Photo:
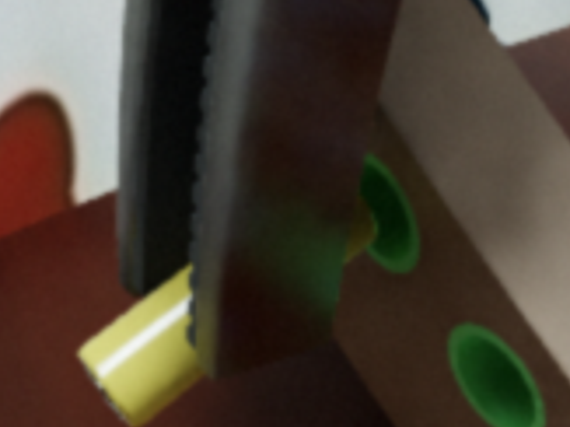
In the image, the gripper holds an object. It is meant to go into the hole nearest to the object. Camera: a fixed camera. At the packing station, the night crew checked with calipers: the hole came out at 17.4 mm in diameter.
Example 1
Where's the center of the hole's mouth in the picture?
(376, 211)
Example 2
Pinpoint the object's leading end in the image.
(356, 198)
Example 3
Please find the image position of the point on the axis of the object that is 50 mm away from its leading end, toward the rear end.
(104, 393)
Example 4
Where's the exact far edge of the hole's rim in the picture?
(354, 222)
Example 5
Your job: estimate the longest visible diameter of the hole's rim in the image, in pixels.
109 px
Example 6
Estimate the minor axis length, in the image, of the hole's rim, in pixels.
51 px
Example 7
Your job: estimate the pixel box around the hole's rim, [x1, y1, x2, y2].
[344, 161, 410, 261]
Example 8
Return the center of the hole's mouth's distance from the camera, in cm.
15.3 cm
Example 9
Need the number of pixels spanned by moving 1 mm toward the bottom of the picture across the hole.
6.3
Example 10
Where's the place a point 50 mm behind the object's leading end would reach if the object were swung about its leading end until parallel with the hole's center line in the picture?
(78, 345)
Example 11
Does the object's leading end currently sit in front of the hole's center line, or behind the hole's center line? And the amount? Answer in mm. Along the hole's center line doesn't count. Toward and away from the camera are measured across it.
behind, 1 mm
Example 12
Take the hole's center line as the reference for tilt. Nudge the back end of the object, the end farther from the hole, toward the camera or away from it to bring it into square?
Toward the camera
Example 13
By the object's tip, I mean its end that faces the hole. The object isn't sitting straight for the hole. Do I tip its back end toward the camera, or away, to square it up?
Toward
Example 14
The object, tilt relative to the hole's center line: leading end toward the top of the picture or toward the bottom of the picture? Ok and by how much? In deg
up, 9°
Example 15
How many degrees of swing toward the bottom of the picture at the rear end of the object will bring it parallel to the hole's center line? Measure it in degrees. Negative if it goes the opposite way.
-9
